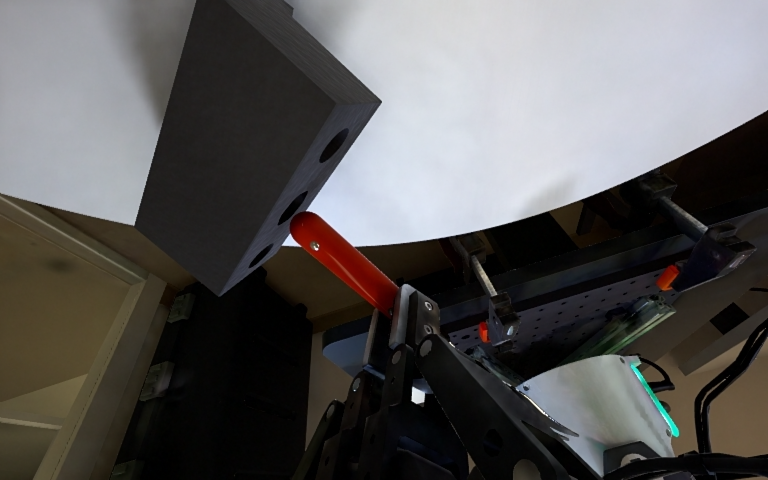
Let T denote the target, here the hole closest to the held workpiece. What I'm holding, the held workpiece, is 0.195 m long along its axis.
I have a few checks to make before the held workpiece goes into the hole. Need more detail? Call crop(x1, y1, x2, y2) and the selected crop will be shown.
crop(220, 140, 390, 310)
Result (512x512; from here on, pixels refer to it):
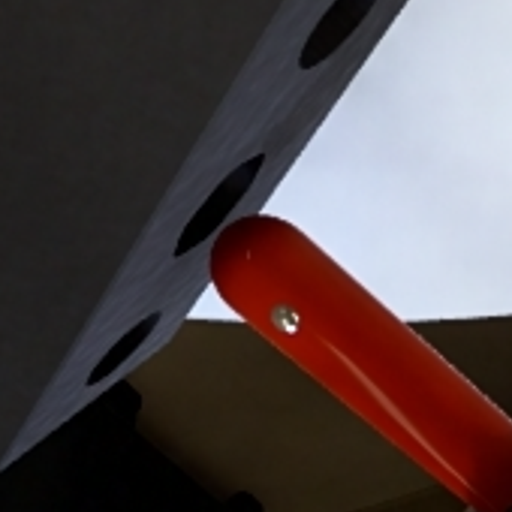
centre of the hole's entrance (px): (219, 205)
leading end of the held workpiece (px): (221, 231)
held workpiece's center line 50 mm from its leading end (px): (450, 428)
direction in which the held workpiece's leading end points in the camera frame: [-0.75, -0.66, -0.09]
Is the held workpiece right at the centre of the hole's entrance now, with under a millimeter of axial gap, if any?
no
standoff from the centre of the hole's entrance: 2.8 mm
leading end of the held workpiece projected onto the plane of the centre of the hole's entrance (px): (208, 220)
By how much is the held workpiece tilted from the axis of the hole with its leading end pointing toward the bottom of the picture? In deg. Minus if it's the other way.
0
